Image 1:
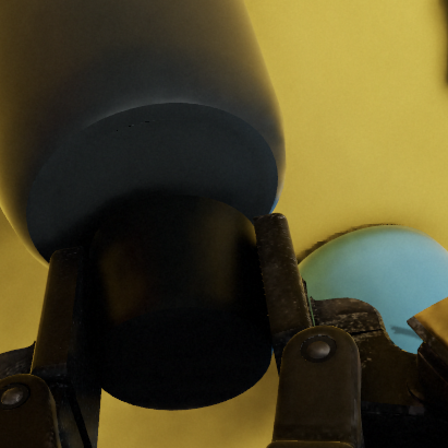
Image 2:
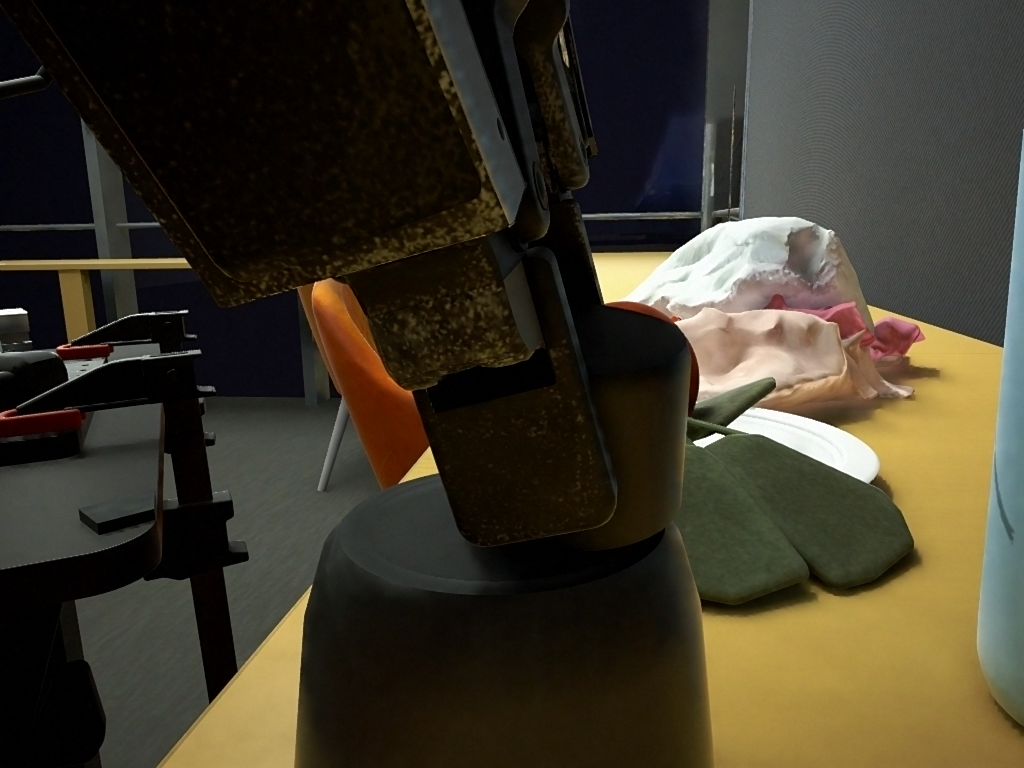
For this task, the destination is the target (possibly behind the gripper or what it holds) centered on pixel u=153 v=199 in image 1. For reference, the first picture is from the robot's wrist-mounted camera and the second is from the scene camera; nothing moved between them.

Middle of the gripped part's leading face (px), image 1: [174, 252]
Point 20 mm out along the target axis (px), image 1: [173, 268]
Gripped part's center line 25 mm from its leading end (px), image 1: [182, 354]
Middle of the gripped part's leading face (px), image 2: [567, 488]
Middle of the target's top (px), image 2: [501, 522]
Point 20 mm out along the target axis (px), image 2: [499, 408]
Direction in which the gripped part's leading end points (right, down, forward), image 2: [0.00, 0.93, 0.36]
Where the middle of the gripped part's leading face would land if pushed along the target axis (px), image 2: [567, 523]
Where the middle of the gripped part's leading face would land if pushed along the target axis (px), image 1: [168, 232]
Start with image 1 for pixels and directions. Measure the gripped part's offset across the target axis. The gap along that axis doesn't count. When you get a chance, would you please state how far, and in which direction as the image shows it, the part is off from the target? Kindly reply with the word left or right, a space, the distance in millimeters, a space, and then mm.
right 1.1 mm
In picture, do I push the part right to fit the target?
No
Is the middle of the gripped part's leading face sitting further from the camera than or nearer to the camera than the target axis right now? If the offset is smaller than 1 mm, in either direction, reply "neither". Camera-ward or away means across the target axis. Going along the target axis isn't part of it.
Further
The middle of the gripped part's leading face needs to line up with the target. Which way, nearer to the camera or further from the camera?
Nearer
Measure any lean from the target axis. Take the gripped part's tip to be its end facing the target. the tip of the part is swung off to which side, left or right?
right
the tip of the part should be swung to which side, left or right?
left
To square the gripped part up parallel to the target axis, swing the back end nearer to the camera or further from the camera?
Nearer
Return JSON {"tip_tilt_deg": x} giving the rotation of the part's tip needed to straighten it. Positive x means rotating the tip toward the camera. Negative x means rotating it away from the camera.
{"tip_tilt_deg": -3}
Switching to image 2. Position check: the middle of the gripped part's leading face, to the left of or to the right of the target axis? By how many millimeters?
Right, 11.2 mm
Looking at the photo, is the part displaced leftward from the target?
No
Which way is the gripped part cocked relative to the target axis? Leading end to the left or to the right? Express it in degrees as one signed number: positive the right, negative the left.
-1
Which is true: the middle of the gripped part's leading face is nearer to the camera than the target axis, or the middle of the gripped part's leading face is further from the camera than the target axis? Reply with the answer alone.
Nearer
